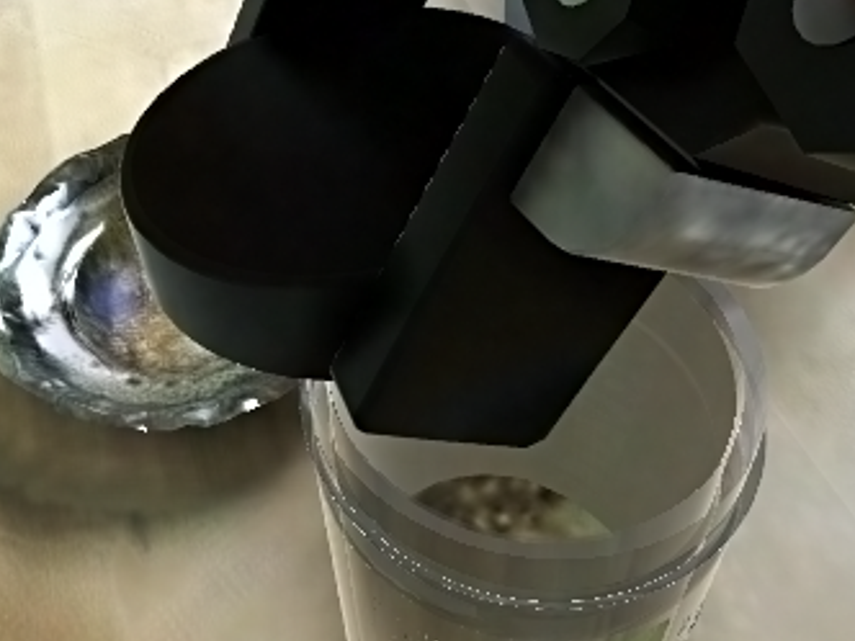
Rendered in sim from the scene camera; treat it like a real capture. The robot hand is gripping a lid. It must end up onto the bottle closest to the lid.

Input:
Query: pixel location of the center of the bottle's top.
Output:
(522, 348)
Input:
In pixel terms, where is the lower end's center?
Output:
(356, 211)
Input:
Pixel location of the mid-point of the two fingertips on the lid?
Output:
(334, 262)
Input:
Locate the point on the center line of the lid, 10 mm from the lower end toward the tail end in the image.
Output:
(343, 142)
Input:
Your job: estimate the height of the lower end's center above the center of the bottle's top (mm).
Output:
5.3 mm
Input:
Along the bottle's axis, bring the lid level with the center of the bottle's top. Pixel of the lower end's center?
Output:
(359, 241)
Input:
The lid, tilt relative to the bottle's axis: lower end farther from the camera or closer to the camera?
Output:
Closer
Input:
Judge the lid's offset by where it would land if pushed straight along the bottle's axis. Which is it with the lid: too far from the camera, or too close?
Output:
Too far from the camera, 15.1 mm.
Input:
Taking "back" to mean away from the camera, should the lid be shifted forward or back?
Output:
forward
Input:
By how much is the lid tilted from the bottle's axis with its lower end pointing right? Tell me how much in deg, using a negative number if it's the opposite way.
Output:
4.5
